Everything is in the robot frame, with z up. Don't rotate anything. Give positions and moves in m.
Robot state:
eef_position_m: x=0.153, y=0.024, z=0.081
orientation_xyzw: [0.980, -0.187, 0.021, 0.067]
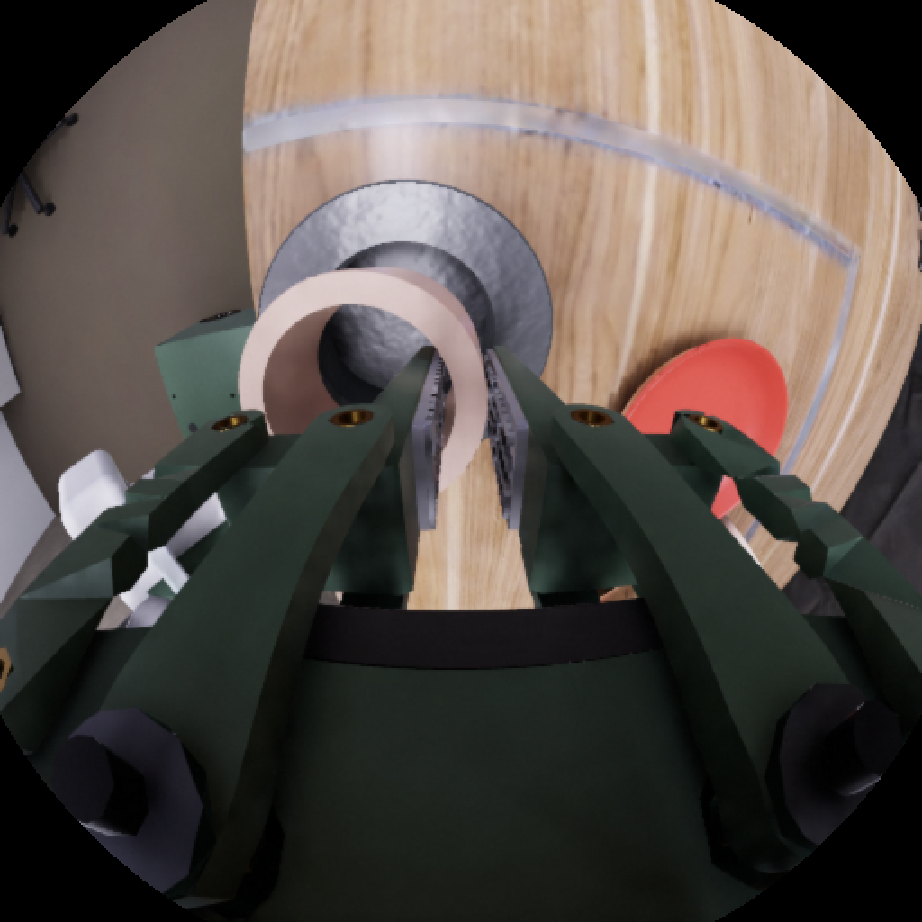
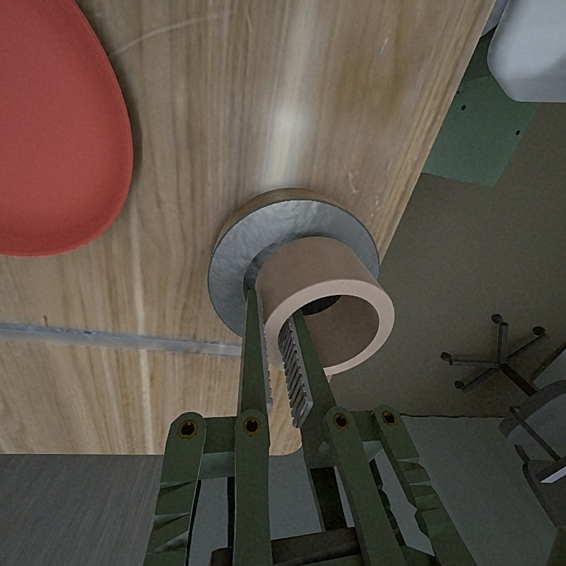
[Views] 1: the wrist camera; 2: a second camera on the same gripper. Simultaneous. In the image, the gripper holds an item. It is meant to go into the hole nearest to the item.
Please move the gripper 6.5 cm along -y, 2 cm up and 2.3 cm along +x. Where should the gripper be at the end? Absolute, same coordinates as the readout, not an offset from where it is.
x=0.176, y=-0.041, z=0.101
